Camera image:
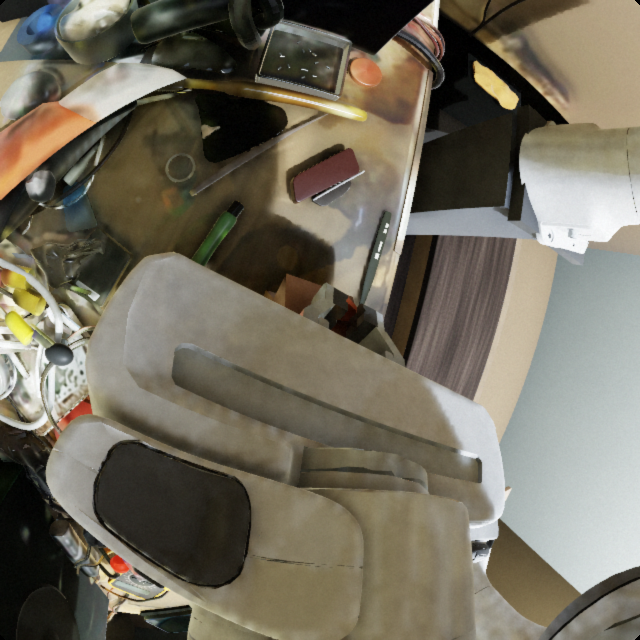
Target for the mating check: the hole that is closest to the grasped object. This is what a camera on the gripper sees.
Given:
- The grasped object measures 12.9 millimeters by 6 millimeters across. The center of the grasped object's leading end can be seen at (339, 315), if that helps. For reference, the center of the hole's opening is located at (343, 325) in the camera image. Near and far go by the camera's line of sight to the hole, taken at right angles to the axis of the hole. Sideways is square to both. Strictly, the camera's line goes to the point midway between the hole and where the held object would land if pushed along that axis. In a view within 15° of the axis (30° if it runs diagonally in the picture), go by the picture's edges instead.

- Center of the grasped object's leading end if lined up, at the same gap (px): (345, 322)
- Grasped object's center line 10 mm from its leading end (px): (348, 304)
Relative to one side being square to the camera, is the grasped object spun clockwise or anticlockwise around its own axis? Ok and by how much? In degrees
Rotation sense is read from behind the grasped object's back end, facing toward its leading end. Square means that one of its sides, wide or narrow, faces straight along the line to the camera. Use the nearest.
Anticlockwise, 21.4 degrees
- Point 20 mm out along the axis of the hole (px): (360, 303)
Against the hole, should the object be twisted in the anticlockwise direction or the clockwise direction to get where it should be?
anticlockwise
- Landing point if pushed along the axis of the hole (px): (337, 318)
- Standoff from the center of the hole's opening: 3 mm
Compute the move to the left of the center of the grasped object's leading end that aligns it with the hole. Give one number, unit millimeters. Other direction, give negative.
-6
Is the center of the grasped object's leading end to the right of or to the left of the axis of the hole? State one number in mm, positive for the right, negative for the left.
-6
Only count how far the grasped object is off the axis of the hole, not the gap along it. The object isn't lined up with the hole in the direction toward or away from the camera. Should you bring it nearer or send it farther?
Nearer
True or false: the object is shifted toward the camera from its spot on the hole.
False
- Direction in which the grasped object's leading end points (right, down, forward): [-0.46, 0.63, 0.62]
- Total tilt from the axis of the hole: 1.7 degrees
